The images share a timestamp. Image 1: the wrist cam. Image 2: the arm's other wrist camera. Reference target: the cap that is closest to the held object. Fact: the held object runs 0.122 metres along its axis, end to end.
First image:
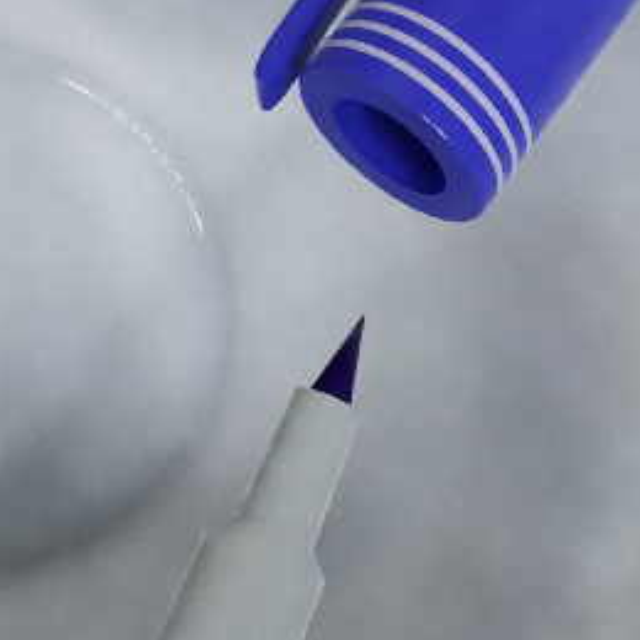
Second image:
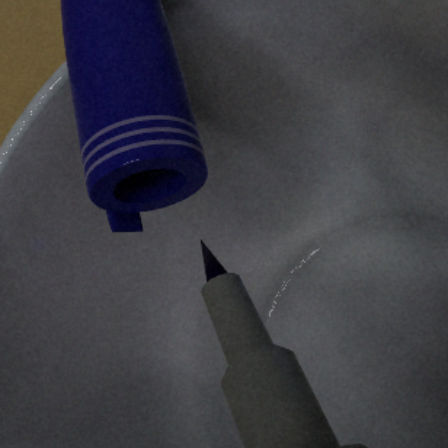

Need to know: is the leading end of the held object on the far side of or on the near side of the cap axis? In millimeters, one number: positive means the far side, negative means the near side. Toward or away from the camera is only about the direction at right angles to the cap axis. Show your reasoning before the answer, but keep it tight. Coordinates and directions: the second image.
The second image: leading end at [200, 238], cap at [149, 186]
The first image: leading end at [365, 310], cap at [388, 147]
Let g be the gap along the axis, d the offset away from the second image's camera, and s the offset to the right in the second image
s ≈ 5.4 mm
In the second image it looks 8.5 mm out along the axis: 0.9 g + 0.43 d - 0.01 s = 8.5
In the first image it looks 6.5 mm across the axis (right is positive): -0.74 d + 0.67 s = 6.5
Solving: g = 11.4 mm, d = -3.9 mm
Answer: -3.9
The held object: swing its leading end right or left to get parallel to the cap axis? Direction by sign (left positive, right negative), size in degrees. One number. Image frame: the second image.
-8
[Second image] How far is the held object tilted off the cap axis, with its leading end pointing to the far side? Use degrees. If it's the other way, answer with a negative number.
+12
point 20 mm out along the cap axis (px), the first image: [236, 342]
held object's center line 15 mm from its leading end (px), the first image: [293, 485]
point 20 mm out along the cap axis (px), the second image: [177, 314]
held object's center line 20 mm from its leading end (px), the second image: [255, 363]
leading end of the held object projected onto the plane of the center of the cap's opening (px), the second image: [183, 167]
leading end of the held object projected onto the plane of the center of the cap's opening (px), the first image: [447, 203]
